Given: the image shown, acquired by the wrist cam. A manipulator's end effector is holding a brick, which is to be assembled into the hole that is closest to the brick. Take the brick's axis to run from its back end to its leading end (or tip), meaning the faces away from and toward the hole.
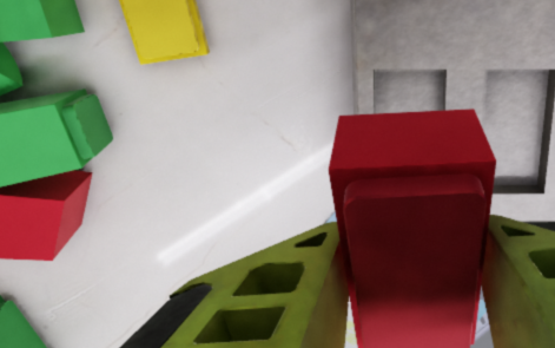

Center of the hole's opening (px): (409, 134)
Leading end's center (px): (409, 211)
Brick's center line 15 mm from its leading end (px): (413, 258)
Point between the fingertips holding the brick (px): (411, 229)
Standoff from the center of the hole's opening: 88.0 mm
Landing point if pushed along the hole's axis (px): (403, 117)
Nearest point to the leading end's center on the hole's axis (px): (421, 241)

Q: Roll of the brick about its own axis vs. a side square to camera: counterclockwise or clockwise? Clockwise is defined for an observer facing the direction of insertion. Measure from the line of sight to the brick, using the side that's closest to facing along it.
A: Clockwise

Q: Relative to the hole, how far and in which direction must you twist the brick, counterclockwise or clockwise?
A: Twist it 2° clockwise.

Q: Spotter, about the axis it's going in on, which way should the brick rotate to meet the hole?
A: Clockwise

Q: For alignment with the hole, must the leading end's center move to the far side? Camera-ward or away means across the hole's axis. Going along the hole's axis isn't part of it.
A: Yes

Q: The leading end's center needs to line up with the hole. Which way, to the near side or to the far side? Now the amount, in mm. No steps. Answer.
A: 9.8 mm to the far side

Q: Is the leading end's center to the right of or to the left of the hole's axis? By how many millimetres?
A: 2.4 mm left

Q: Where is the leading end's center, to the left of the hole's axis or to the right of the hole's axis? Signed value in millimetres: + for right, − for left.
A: -2.4

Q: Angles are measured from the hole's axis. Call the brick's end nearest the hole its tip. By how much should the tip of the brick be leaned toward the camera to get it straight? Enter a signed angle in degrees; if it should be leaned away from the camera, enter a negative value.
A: -15°

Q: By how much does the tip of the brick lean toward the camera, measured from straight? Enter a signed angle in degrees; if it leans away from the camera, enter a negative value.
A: 15°
